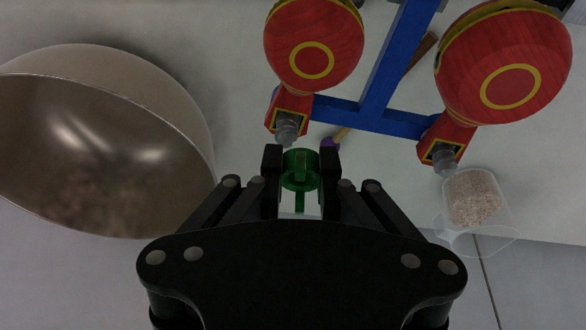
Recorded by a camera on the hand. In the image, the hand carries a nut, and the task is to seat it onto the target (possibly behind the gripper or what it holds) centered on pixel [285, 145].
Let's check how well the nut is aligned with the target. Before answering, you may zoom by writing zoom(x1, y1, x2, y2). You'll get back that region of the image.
zoom(210, 110, 340, 240)
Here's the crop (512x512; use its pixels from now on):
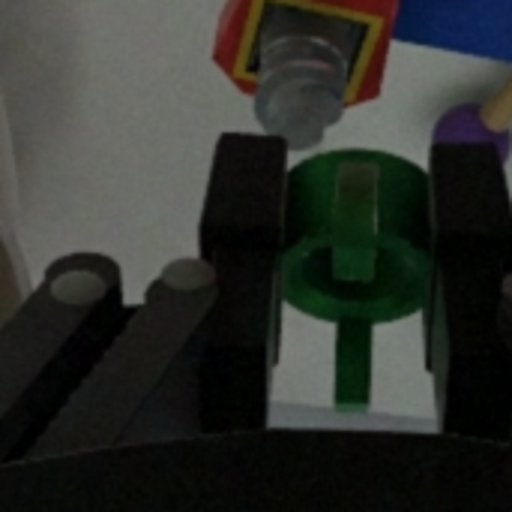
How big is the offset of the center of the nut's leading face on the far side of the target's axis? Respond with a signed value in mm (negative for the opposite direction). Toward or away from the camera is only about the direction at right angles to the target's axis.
-6.4
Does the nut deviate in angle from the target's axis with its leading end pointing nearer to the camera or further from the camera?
Nearer
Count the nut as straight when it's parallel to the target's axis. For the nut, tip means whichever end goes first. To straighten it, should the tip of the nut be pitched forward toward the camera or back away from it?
The tip should be pitched back away from the camera.
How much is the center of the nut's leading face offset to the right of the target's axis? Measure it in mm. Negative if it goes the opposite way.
7.7
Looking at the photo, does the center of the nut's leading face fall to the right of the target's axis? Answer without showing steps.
Yes
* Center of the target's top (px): (295, 139)
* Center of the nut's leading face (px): (359, 196)
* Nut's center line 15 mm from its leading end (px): (353, 313)
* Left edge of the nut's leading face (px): (277, 191)
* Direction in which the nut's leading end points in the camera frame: [0.05, -0.81, 0.59]
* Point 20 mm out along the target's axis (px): (283, 273)
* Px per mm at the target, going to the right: 8.4
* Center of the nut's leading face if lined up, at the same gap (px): (287, 229)
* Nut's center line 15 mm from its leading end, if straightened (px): (353, 307)
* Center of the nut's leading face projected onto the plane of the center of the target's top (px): (363, 105)
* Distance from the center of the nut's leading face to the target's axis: 10.0 mm
